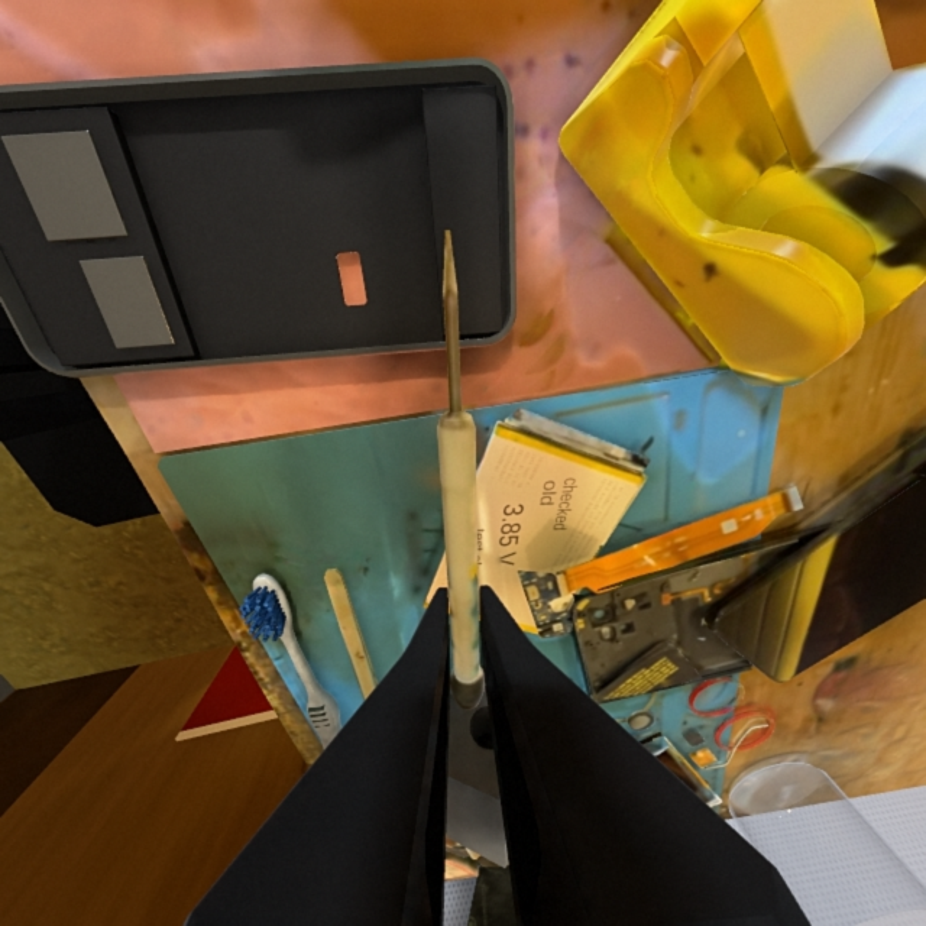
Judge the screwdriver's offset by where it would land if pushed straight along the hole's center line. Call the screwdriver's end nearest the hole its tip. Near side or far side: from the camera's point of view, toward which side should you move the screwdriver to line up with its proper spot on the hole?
Far side
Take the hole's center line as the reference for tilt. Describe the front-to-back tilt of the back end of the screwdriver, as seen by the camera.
Leaning toward the camera
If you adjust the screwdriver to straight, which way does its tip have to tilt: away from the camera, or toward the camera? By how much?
Toward the camera, 4.0 degrees
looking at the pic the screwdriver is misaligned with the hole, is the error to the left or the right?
to the left
